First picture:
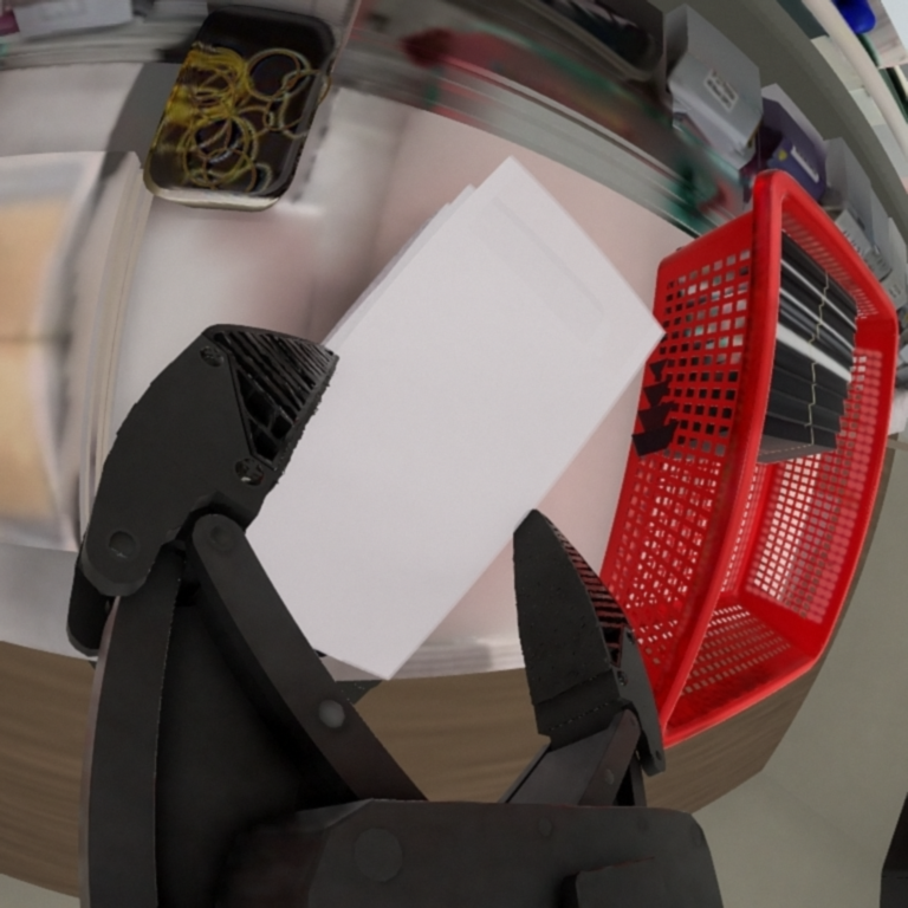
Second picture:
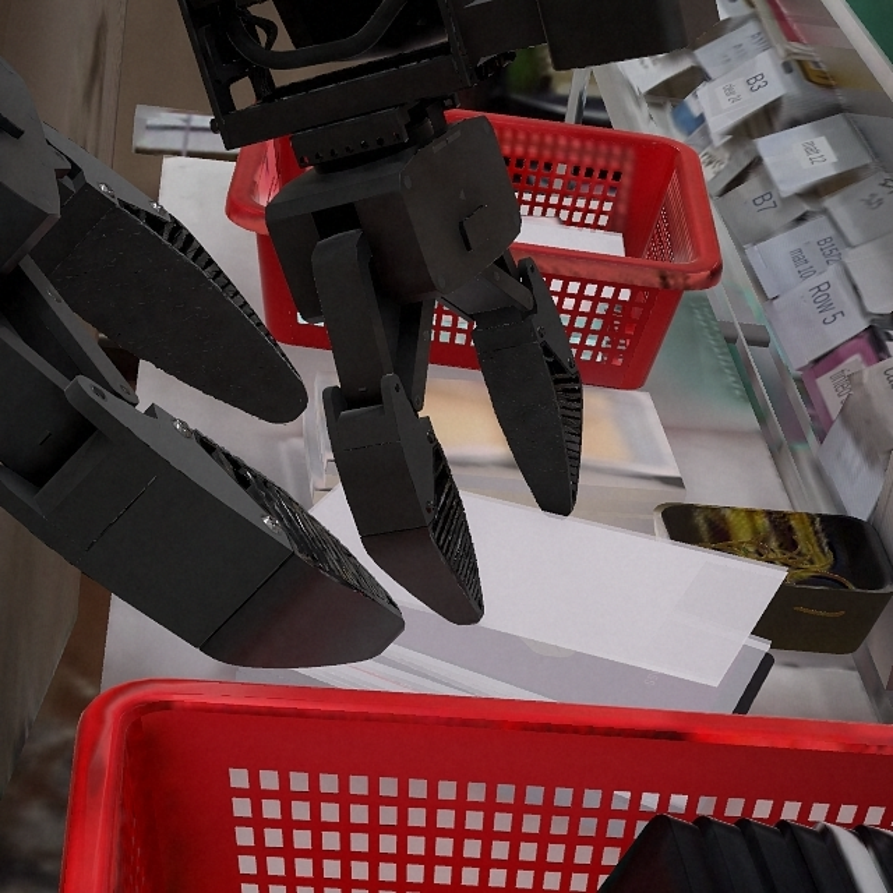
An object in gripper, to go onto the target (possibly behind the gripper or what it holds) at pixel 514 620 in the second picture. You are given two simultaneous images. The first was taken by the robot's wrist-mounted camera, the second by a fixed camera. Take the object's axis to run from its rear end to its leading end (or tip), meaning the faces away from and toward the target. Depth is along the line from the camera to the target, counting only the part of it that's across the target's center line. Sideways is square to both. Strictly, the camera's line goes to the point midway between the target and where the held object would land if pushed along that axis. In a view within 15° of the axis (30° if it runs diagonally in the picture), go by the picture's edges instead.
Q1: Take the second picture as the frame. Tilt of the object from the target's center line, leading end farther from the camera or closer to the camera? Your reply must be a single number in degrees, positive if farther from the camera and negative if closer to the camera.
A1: -1.4

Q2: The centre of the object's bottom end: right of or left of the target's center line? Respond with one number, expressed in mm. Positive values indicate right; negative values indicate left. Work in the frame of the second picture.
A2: -0.3

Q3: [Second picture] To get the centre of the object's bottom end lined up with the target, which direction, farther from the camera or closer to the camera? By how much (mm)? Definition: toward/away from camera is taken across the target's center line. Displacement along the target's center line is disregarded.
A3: closer, 0.9 mm

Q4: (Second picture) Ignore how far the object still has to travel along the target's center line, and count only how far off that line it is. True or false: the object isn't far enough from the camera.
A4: False

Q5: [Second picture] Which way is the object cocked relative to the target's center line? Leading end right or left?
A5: right

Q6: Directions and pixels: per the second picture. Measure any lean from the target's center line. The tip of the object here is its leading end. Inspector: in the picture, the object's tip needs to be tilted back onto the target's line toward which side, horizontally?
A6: Left

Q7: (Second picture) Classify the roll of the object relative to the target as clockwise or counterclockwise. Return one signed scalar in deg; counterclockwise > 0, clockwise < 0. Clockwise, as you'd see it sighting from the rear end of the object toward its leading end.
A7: -1.1

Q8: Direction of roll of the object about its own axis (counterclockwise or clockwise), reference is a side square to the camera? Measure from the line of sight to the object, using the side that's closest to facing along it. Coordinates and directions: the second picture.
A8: clockwise
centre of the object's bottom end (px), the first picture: (440,444)
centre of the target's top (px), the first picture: (422,433)
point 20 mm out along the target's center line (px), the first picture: (441,443)
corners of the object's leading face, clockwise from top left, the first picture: (509,156), (662,332), (387,677), (184,576)
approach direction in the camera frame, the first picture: [-0.36, -0.20, 0.91]
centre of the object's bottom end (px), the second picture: (522,570)
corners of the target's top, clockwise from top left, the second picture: (246,600), (349,500), (772,641), (706,761)
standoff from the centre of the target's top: 21.5 mm
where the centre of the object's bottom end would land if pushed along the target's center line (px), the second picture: (513,619)
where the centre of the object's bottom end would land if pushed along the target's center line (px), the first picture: (420,433)
